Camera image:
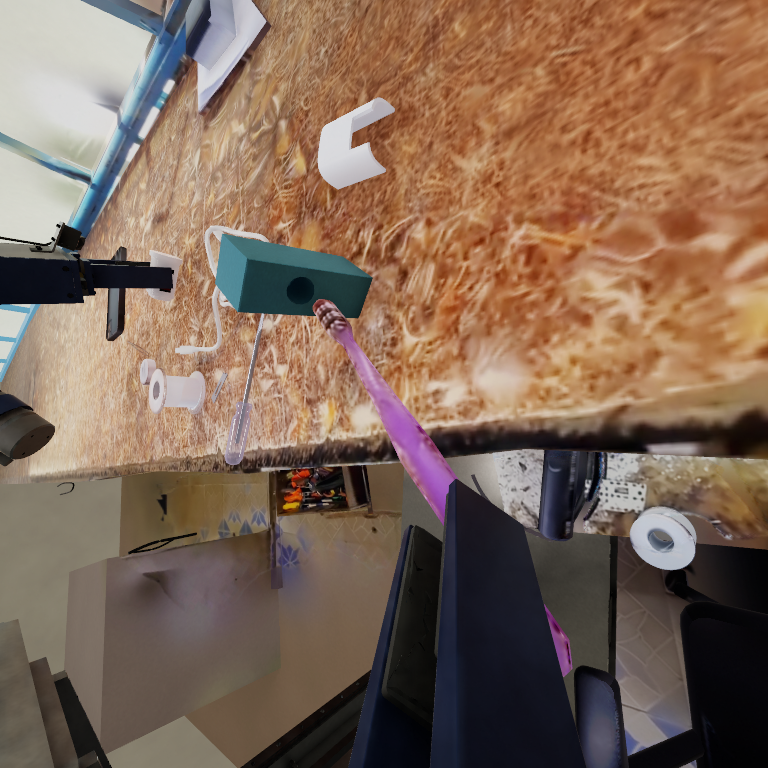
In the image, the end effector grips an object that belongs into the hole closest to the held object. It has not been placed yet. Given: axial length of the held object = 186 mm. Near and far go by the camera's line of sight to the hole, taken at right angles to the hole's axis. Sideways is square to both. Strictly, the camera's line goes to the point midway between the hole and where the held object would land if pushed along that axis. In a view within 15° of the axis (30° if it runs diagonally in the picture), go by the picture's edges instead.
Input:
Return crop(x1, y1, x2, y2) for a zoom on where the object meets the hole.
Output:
crop(260, 230, 380, 350)
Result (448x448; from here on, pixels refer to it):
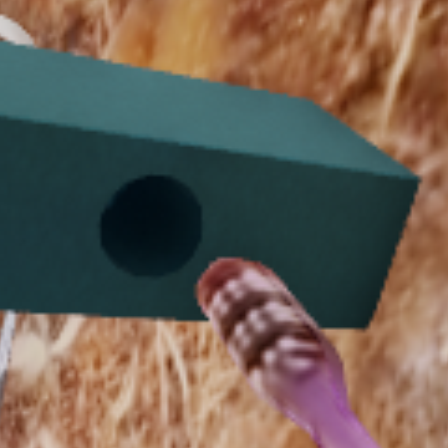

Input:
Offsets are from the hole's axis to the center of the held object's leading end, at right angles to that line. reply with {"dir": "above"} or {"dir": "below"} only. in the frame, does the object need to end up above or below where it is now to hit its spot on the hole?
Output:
{"dir": "below"}

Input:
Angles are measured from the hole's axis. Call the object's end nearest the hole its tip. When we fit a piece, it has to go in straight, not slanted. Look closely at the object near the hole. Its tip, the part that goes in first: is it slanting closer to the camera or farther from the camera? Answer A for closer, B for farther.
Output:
B

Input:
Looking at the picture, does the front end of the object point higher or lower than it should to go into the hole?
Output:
higher

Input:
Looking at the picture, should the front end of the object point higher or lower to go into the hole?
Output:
lower

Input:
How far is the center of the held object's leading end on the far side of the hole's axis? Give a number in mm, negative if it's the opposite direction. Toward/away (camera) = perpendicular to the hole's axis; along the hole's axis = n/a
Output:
-2.6
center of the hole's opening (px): (152, 229)
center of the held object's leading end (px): (229, 276)
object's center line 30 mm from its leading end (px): (305, 390)
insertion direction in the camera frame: [-0.59, -0.57, 0.57]
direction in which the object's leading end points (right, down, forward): [-0.46, -0.66, 0.60]
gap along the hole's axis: 24.9 mm
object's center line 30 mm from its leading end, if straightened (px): (335, 372)
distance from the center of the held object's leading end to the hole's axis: 3.8 mm
